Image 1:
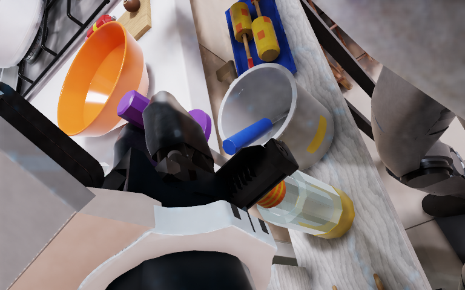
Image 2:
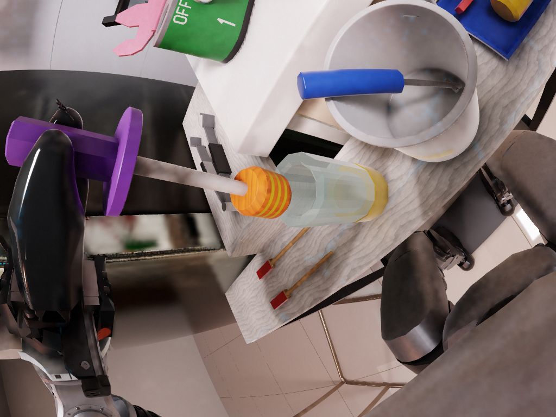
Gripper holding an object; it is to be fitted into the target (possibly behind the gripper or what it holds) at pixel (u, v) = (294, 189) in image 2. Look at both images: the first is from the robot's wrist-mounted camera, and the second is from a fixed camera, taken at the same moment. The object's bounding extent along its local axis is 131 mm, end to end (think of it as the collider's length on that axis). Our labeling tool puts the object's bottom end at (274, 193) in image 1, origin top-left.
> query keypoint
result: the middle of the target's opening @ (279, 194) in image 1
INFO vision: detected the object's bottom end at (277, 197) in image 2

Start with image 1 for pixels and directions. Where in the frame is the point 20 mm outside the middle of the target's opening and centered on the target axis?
(265, 189)
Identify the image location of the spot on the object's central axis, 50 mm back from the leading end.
(228, 165)
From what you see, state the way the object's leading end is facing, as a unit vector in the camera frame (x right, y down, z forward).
[0.68, 0.45, 0.58]
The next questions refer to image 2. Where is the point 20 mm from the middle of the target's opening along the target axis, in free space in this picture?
(269, 188)
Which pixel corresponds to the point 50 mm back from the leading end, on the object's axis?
(202, 179)
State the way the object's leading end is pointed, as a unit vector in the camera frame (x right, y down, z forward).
[0.65, 0.12, 0.75]
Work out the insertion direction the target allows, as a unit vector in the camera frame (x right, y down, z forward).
[0.76, -0.02, 0.65]
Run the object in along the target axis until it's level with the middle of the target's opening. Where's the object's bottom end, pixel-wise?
(293, 197)
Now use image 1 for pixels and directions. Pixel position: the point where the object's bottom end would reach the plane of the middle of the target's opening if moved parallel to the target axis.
(284, 197)
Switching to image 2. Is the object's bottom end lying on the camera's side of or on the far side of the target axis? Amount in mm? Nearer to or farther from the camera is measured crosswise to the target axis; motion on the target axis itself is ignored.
0 mm
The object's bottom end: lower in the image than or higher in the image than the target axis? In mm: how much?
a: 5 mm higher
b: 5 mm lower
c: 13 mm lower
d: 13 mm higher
b
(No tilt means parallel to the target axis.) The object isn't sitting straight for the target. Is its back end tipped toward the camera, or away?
Toward
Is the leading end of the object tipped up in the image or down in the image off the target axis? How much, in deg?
down, 8°
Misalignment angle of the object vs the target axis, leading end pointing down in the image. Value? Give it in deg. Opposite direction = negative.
+8
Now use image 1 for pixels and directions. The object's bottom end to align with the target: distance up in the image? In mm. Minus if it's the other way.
+1
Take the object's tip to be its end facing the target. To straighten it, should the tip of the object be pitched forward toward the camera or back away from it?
The tip should be pitched back away from the camera.
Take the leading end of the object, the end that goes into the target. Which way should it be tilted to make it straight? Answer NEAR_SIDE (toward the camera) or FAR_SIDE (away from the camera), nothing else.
FAR_SIDE
